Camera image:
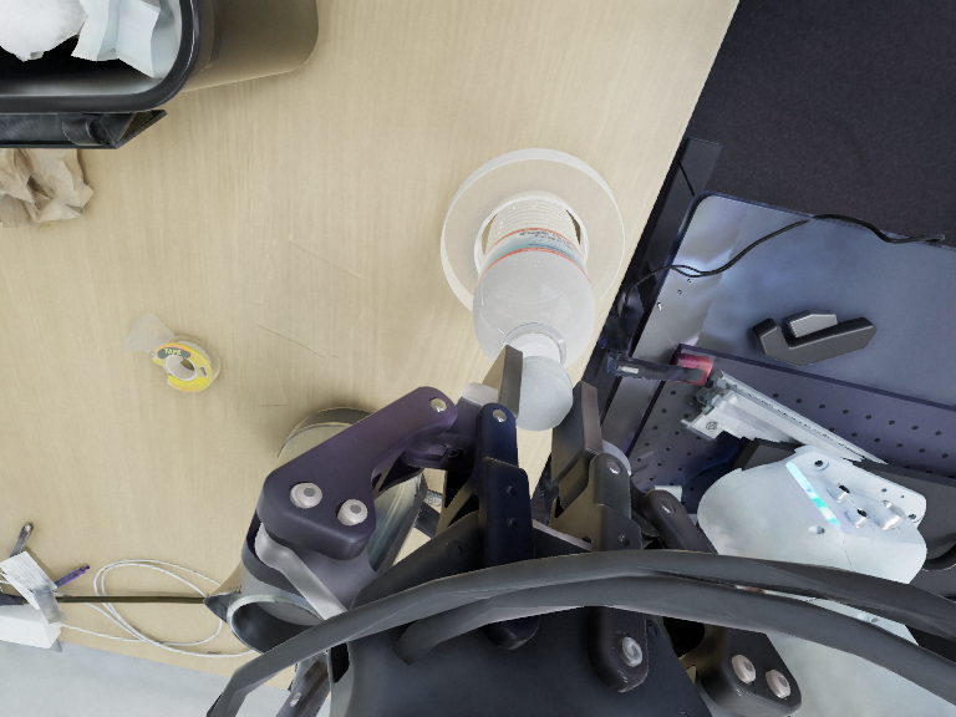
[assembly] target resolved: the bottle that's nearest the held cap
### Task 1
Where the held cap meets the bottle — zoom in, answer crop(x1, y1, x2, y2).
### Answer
crop(440, 300, 580, 440)
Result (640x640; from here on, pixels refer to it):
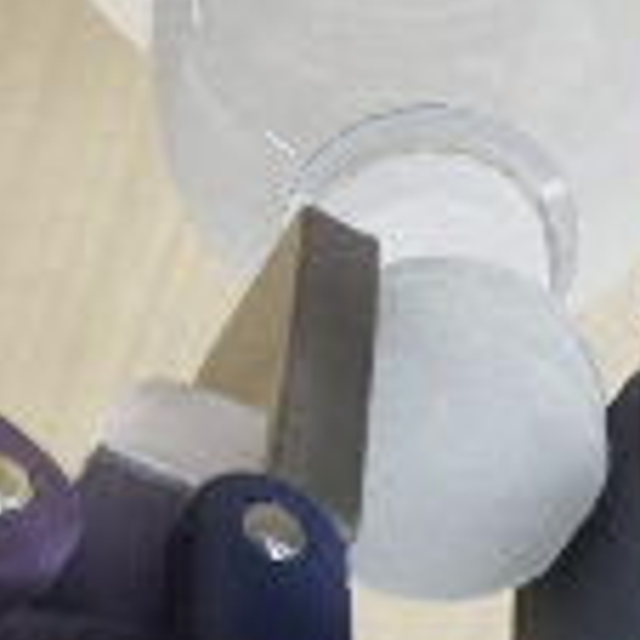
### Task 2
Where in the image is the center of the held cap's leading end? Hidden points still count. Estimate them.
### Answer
[436, 400]
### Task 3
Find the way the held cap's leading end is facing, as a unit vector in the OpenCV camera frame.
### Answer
[0.07, -0.46, 0.88]
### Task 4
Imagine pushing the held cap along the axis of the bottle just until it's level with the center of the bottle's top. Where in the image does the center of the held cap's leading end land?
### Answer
[433, 282]
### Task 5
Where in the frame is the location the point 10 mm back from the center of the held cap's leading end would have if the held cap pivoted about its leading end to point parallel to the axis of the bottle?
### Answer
[437, 469]
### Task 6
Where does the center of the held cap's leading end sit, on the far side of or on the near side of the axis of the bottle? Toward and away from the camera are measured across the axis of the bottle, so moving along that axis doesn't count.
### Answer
near side
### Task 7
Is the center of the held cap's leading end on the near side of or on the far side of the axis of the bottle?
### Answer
near side
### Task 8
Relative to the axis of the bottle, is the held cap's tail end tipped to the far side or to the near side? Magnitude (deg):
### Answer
3° to the near side
